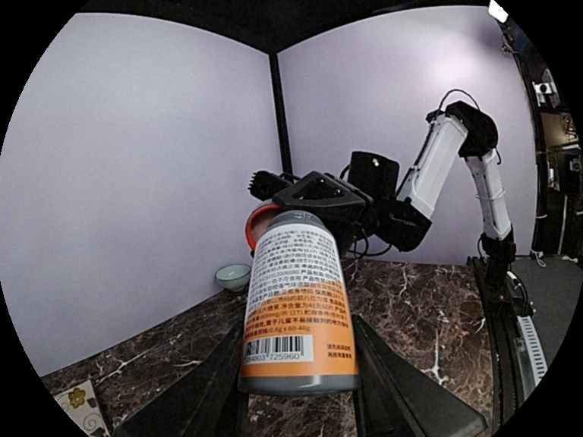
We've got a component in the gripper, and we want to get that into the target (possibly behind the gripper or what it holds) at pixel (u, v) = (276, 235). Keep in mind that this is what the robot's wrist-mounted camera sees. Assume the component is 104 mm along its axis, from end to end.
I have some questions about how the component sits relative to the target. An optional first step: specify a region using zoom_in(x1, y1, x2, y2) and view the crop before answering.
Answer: zoom_in(120, 87, 470, 437)
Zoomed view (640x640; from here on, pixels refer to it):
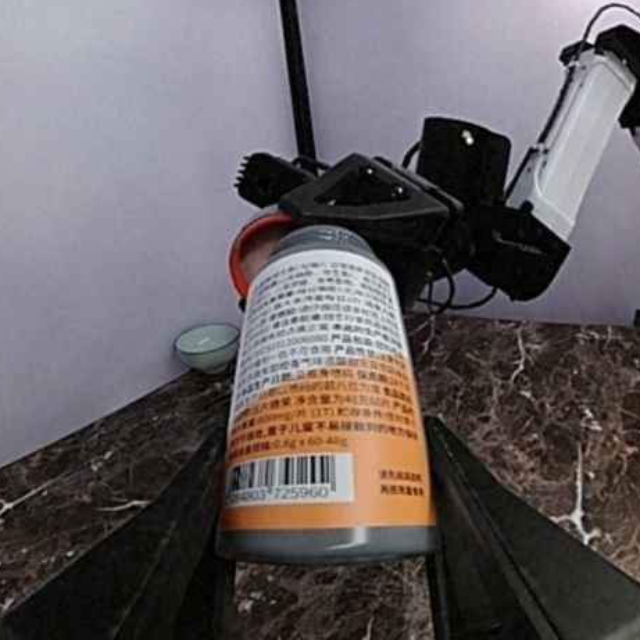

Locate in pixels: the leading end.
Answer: [321, 267]

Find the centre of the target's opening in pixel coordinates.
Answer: [286, 272]

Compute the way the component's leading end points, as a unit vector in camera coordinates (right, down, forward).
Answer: [0.00, -0.62, 0.79]

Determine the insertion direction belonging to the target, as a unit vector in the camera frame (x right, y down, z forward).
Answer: [0.01, -0.39, 0.92]

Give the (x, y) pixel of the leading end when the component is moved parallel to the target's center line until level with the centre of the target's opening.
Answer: [321, 255]

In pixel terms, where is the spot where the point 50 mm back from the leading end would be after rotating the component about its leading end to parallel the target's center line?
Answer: [323, 350]

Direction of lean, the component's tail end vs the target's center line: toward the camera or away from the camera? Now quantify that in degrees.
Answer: away, 15.0°

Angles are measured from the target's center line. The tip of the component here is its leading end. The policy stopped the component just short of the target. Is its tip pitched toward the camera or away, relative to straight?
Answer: Its tip is pitched toward the camera.

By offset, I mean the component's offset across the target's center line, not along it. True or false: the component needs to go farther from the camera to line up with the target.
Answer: True

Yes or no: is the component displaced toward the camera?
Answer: Yes

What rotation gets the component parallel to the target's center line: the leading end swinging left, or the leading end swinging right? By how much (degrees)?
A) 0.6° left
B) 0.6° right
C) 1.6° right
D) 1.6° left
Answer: C

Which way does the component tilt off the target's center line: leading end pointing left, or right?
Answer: left
